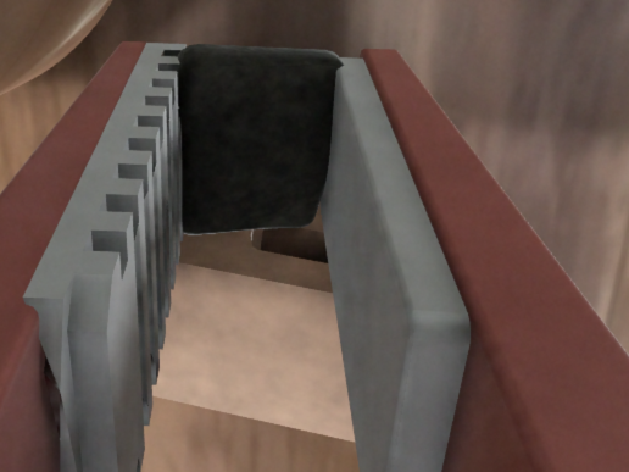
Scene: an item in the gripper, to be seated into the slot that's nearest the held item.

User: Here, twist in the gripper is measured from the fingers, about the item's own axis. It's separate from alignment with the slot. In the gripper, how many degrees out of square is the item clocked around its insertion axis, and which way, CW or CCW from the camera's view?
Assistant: 11° CCW
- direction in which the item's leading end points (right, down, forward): [-0.09, 0.85, 0.53]
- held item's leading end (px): [245, 225]
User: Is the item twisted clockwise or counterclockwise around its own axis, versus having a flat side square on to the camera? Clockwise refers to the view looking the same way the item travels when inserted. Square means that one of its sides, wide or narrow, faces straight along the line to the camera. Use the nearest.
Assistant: counterclockwise
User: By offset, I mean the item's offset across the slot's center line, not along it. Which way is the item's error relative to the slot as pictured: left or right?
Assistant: Left
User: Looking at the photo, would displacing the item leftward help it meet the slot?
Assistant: No
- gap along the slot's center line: 10.8 mm
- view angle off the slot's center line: 52 degrees
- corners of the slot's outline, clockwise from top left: [255, 219], [379, 242], [378, 273], [246, 247]
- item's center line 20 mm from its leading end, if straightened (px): [263, 62]
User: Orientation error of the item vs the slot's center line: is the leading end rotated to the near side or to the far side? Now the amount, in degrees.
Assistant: far side, 1 degree
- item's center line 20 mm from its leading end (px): [266, 65]
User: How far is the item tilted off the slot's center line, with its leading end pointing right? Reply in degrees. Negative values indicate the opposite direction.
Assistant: -1
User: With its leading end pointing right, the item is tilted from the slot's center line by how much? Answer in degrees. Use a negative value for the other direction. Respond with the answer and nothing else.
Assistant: -1
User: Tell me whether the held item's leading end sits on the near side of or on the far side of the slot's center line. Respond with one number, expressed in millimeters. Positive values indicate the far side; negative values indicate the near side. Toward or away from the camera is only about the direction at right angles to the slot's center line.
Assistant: -12.2
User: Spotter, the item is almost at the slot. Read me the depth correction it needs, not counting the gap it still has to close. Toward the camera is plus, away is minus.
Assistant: -12.2 mm
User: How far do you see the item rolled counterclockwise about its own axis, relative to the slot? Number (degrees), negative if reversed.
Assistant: 20
